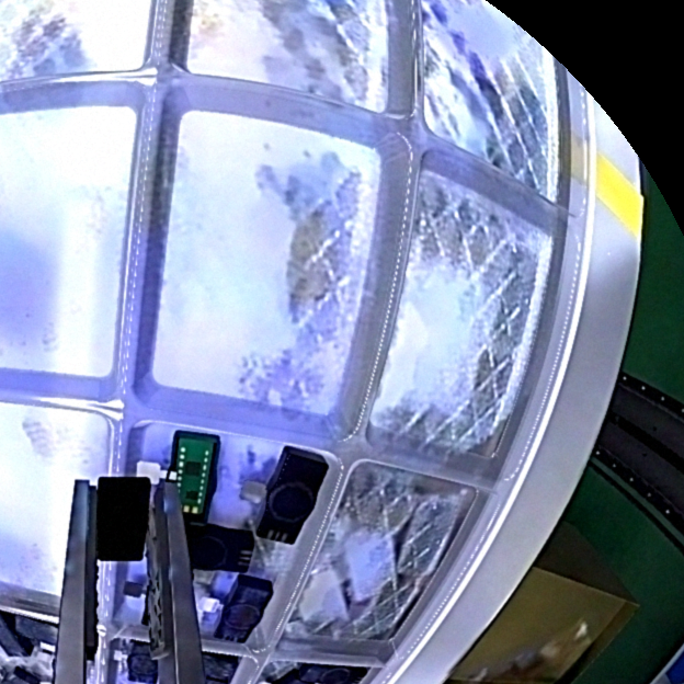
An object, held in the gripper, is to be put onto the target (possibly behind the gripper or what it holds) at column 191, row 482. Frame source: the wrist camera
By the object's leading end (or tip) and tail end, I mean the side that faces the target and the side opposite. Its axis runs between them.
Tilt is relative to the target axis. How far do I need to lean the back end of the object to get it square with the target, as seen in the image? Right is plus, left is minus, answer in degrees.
-14.0°

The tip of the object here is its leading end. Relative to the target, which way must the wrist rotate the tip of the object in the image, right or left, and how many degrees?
Right, 14.0 degrees

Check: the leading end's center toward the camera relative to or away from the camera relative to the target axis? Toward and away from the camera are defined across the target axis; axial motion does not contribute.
Away

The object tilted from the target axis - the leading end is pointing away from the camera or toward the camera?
Toward

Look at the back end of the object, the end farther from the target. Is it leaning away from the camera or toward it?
Away

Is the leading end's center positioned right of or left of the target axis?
Left

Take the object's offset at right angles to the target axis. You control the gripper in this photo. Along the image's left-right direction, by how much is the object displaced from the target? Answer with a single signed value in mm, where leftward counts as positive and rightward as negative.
+19 mm

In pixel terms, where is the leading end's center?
x=122, y=520

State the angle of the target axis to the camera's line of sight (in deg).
29.0

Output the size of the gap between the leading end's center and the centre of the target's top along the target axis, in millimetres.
17

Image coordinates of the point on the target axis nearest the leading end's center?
x=188, y=511
